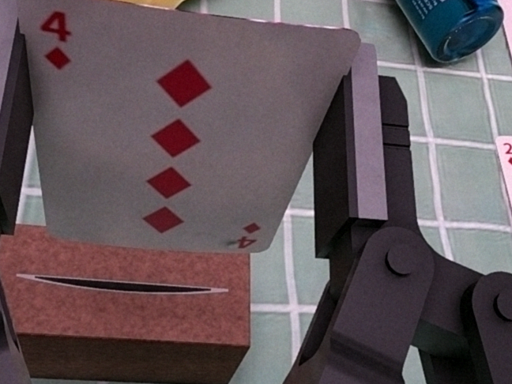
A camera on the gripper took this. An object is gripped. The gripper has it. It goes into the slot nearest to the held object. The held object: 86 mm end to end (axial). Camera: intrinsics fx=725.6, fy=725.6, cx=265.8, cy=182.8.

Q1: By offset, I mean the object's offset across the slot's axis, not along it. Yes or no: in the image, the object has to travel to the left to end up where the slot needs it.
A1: Yes

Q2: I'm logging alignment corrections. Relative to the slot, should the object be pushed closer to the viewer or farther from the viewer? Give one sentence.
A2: It should be pushed farther from the viewer.

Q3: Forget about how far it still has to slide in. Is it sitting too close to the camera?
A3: Yes

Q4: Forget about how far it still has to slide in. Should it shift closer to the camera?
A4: No
